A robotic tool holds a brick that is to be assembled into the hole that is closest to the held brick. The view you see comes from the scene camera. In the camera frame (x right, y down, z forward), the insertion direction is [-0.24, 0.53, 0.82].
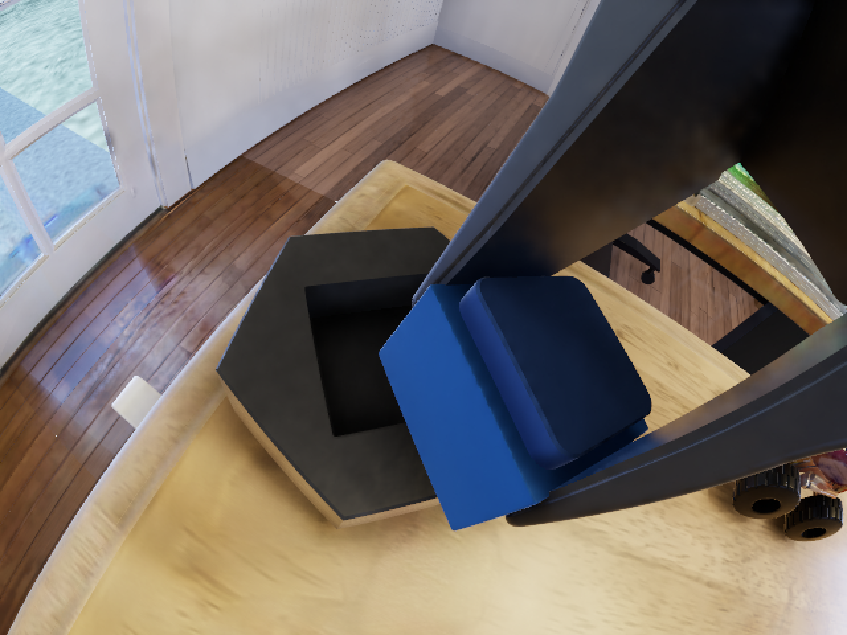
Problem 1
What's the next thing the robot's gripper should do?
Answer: Tilt the brick's upper end 13.4 degrees left and 5.0 degrees down in the image, pivoting on its leading end. Twist it 6.5 degrees clockwise, as seen from its upper end. Shift the brick 14 mm left and 21 mm up in the image. Then guide it straight in.
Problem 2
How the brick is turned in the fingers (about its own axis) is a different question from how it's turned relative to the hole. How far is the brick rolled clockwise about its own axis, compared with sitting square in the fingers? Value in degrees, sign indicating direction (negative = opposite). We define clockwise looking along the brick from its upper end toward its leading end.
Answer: +0.3
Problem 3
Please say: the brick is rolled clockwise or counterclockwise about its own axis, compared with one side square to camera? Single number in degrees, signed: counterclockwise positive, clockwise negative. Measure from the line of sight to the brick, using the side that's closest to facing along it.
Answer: -12.9
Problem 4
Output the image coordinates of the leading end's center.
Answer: x=484, y=416
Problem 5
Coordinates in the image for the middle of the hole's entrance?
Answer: x=397, y=343
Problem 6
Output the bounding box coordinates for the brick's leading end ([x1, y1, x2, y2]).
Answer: [376, 332, 574, 532]
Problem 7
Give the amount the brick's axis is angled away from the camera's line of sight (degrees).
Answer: 42.8 degrees
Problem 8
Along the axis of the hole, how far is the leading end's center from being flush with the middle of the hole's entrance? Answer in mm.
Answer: 14 mm
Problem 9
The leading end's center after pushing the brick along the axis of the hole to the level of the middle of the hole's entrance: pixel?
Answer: x=461, y=437
